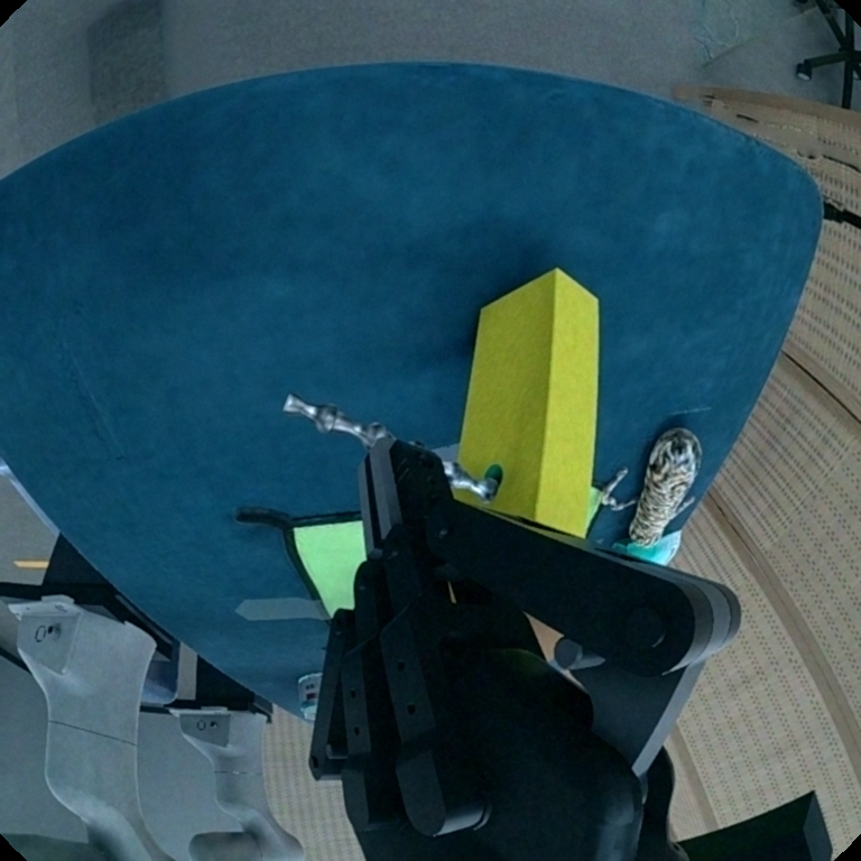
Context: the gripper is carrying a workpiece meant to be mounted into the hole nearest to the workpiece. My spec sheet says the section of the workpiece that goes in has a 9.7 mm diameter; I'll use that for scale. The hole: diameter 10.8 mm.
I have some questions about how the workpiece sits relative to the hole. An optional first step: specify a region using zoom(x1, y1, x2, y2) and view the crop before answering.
zoom(450, 400, 590, 540)
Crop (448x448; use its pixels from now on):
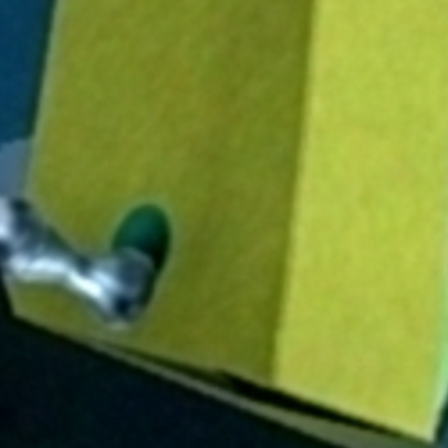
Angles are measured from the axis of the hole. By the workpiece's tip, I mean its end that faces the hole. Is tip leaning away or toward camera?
toward
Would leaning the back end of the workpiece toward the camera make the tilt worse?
No
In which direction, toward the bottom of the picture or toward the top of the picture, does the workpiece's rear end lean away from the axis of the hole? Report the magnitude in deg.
Up, 6°
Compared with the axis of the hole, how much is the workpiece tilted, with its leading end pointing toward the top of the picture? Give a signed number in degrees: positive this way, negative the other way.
-6
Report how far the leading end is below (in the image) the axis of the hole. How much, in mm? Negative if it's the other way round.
5.6
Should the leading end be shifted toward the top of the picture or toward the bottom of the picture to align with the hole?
Up
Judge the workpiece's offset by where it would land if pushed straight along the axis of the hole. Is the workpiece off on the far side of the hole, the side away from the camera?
No
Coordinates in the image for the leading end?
(131, 292)
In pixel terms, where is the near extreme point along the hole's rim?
(165, 255)
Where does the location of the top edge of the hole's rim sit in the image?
(151, 209)
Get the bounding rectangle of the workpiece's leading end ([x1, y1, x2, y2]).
[105, 255, 158, 330]
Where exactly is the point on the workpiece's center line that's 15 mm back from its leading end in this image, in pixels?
(33, 251)
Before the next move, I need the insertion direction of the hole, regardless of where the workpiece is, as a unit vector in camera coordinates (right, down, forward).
[0.83, 0.28, 0.48]
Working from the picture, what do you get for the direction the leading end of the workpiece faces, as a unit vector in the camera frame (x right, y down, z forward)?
[0.83, 0.39, 0.40]
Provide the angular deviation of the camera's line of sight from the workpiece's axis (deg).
55°
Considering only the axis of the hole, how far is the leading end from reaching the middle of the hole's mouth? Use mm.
7.2 mm
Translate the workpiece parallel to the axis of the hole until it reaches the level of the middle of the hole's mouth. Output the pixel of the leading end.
(174, 303)
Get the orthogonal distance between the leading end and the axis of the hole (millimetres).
11.1 mm
